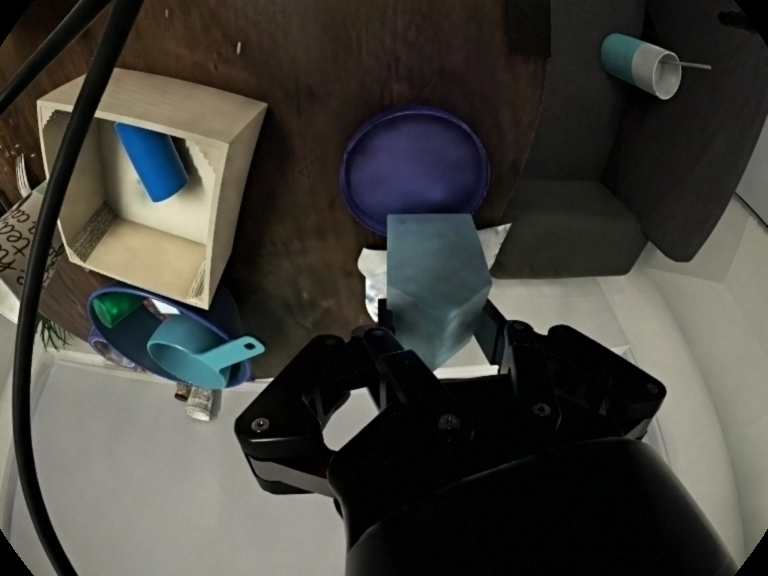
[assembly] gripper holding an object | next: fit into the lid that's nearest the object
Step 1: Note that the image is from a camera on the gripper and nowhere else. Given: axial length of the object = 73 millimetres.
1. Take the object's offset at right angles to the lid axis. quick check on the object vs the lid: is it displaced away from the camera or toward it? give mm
away from the camera, 31 mm
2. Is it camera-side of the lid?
No.
